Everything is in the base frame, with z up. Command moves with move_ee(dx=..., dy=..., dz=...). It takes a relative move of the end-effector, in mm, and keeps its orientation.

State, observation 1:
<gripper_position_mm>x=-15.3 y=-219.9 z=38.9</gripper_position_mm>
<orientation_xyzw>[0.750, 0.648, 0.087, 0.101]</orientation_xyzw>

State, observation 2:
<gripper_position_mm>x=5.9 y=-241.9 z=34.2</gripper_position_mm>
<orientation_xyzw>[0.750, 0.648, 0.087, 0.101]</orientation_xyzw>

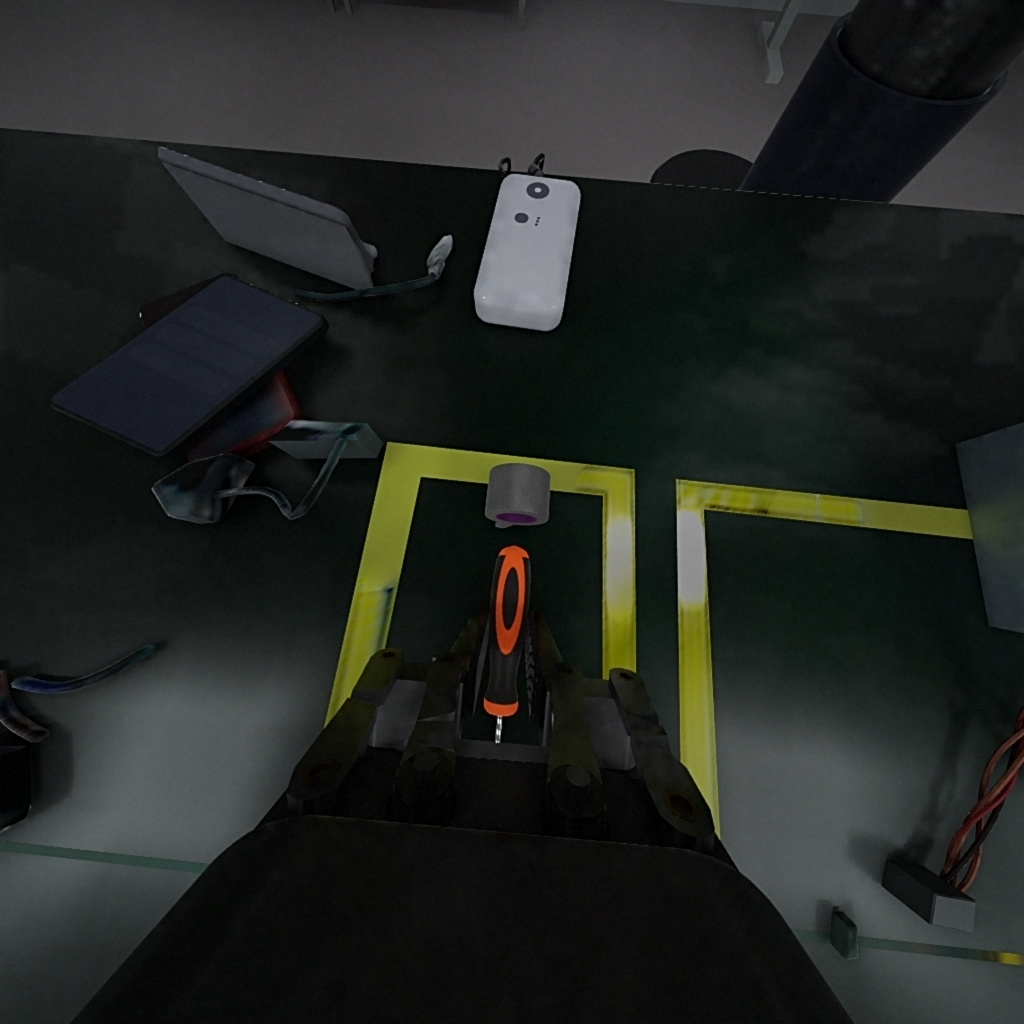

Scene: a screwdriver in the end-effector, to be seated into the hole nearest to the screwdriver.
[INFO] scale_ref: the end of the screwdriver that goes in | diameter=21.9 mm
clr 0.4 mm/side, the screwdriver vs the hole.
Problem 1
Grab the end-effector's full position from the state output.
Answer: x=5.9 y=-241.9 z=34.2
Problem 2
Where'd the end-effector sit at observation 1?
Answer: x=-15.3 y=-219.9 z=38.9
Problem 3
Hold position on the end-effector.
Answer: move_ee(dx=0.0, dy=0.0, dz=0.0)
